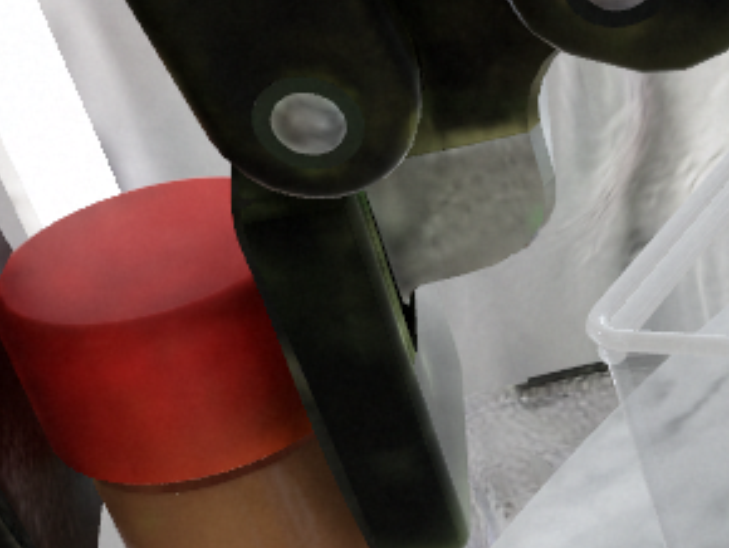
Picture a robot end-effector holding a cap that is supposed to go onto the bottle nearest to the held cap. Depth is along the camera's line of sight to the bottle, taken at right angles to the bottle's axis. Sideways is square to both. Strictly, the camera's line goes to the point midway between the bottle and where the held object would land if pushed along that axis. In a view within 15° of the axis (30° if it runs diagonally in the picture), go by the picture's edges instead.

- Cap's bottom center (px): (207, 392)
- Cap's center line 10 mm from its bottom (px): (168, 274)
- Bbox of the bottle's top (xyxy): [83, 329, 363, 492]
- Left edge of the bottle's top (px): (82, 462)
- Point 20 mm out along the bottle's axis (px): (118, 167)
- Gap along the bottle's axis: 1.5 mm
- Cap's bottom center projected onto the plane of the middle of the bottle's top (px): (214, 408)
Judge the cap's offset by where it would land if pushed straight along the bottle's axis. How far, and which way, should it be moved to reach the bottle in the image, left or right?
0.6 mm right
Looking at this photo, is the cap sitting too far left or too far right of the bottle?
It's sitting too far left.
